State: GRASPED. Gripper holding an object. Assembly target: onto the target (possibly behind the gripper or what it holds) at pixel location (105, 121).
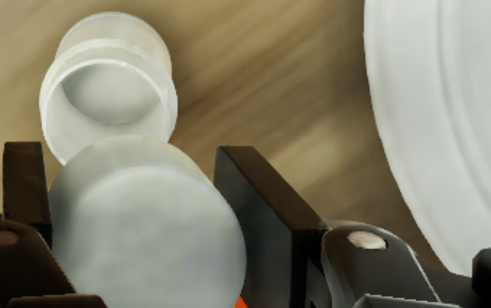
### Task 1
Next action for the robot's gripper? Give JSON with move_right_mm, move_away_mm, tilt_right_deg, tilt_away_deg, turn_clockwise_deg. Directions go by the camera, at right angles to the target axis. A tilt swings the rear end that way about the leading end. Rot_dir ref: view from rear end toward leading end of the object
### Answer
{"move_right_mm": -6.2, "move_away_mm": -6.0, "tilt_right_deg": -11, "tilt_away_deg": 6, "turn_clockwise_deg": 0}

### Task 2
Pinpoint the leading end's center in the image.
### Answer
(129, 220)

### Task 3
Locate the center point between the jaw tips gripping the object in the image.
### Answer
(125, 188)

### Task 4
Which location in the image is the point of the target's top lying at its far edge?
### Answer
(101, 183)

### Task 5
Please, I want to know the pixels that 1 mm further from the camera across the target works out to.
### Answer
4.2

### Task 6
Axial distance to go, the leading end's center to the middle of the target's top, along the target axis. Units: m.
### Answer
0.037 m

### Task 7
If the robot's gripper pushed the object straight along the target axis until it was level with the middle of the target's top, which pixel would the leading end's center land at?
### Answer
(131, 149)
